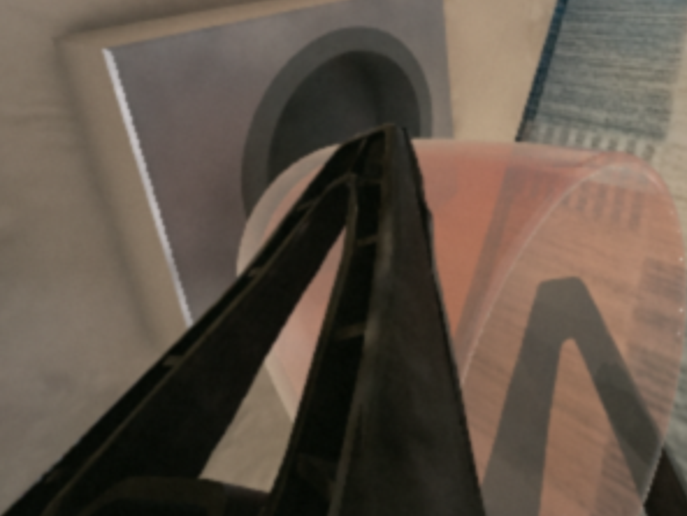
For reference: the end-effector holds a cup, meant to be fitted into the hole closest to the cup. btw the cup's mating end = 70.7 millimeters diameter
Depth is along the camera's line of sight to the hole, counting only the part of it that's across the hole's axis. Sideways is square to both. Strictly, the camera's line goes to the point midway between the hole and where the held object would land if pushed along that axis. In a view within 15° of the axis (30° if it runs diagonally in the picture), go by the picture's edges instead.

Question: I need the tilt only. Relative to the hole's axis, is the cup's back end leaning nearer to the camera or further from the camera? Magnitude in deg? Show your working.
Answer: Leading end at [336, 239]
50 mm back along its center line: [443, 300]
If it were straight, that would be at [467, 300]
The difference has a component of 19.9 px nearer to the camera
At about 1.93 px/mm, that's 19.9 / 1.93 = 10.3 mm
Its back end leans asin(10.3 / 50) = 12° that way, so its leading end points further from the camera
Answer: Nearer, 12°
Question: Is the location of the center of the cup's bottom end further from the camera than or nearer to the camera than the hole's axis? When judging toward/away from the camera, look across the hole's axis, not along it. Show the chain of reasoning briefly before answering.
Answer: Leading end at [336, 239], hole at [357, 149]
Gap along the axis ≈ 16.1 mm
Pushed straight in, it lands at [304, 224]
Its miss has a component of 18.8 px nearer to the camera
Scale that way ≈ 2.06 px/mm
Offset = 18.8 / 2.06 = 9.1 mm
Answer: Nearer
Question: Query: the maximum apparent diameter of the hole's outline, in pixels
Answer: 206 px
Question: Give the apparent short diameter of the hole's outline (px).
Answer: 144 px
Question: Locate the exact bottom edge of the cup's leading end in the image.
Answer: [293, 340]
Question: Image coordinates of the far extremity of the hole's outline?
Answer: [411, 175]
